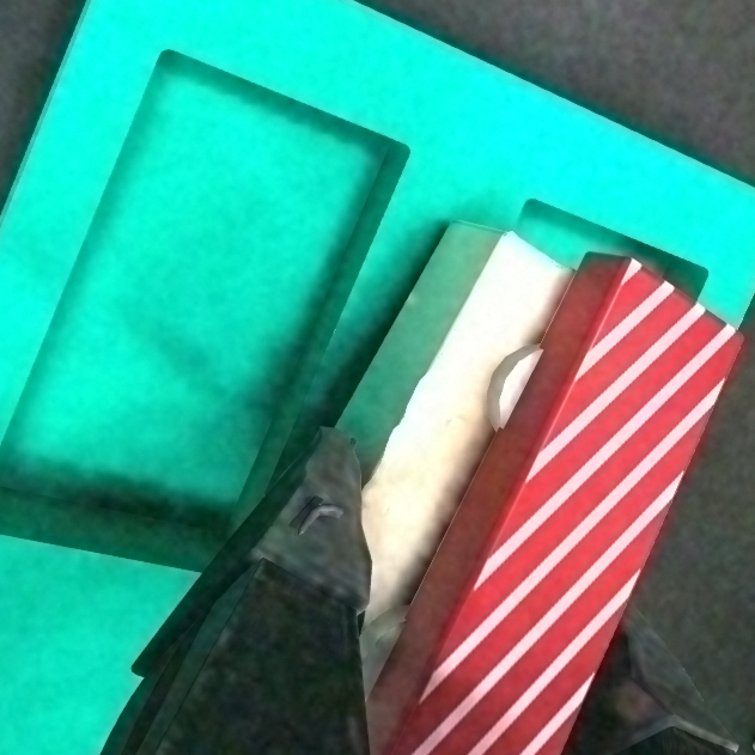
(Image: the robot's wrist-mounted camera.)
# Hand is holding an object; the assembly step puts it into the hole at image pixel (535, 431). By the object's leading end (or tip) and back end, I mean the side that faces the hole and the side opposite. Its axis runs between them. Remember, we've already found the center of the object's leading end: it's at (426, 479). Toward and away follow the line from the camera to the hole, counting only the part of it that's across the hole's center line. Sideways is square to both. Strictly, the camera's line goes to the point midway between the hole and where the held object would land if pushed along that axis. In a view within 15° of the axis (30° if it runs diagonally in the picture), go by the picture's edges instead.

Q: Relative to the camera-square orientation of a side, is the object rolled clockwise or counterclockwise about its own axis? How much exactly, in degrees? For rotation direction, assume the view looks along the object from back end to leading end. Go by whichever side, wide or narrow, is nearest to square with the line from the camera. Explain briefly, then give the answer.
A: Across its leading end, its midline runs from (304, 710) to (534, 274)
Square to the camera, that would run from (273, 695) to (558, 292)
So it's rolled about 9° counterclockwise
=> counterclockwise, 9°

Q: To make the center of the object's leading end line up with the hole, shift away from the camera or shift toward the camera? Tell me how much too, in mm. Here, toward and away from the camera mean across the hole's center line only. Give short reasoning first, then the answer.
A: Leading end at (426, 479), hole at (535, 431)
Gap along the axis ≈ 11.1 mm
Pushed straight in, it lands at (408, 444)
Its miss has a component of 63.9 px toward the camera
Scale that way ≈ 5.2 px/mm
Offset = 63.9 / 5.2 = 12.3 mm
=> away, 12.3 mm

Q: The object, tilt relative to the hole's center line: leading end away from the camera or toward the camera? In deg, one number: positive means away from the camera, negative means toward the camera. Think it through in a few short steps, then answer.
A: If it were straight, the object would be seen about 33° from end-on
It's seen about 28° from end-on
Its back end leans 33 - 28 = 5° toward the camera, so its leading end points away from the camera
=> 5

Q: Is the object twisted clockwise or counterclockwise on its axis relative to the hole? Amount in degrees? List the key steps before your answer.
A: Across its leading end, its midline runs from (304, 710) to (534, 274)
Matched to the hole, that would run from (348, 721) to (498, 255)
So it's rolled about 11° clockwise
=> clockwise, 11°

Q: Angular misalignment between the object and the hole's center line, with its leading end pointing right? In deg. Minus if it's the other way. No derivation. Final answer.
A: -12

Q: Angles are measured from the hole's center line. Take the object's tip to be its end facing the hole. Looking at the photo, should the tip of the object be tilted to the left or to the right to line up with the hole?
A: To the right.
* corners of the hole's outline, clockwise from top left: (528, 195), (711, 270), (541, 640), (348, 602)
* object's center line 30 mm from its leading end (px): (521, 552)
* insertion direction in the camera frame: [-0.31, -0.20, 0.93]
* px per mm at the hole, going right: 5.9
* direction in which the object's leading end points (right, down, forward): [-0.43, 0.00, 0.90]
